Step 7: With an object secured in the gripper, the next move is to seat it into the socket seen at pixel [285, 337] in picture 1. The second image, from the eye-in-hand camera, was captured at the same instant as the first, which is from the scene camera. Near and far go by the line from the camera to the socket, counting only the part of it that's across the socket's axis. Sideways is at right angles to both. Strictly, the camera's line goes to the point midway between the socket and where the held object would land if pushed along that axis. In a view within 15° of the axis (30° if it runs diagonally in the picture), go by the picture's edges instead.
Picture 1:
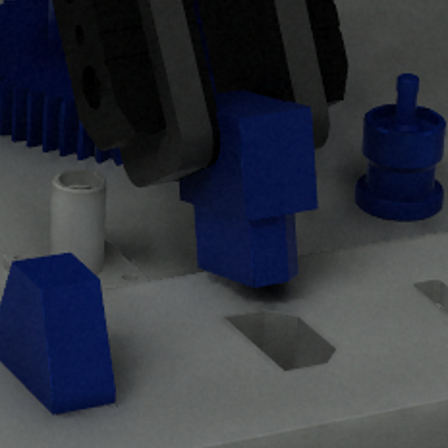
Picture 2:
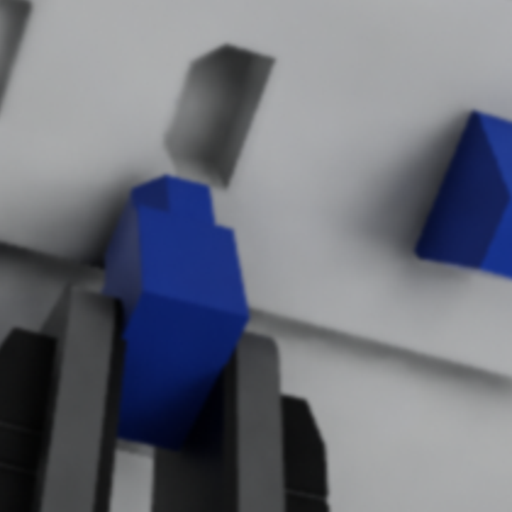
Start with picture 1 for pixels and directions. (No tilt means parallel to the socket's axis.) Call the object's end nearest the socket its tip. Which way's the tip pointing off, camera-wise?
Toward the camera.
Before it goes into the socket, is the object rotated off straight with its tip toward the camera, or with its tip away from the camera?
It's rotated with its tip toward the camera.
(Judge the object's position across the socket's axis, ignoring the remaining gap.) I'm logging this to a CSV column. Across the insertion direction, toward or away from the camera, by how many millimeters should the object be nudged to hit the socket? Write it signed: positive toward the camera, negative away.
15.8
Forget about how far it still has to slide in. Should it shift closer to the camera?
Yes
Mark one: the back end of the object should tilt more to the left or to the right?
right
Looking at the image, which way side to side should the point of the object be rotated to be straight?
Left
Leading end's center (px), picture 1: (253, 272)
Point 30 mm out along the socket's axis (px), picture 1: (298, 145)
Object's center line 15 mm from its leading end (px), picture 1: (246, 173)
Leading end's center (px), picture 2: (152, 231)
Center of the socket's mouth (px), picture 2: (213, 115)
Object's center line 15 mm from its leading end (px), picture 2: (158, 310)
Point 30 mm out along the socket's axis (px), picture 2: (263, 207)
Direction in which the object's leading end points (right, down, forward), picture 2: [-0.01, -0.45, 0.89]
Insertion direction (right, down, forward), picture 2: [-0.07, -0.24, 0.97]
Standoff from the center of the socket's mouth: 2.6 mm
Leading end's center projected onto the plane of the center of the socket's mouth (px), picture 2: (149, 222)
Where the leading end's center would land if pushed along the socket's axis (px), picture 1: (252, 288)
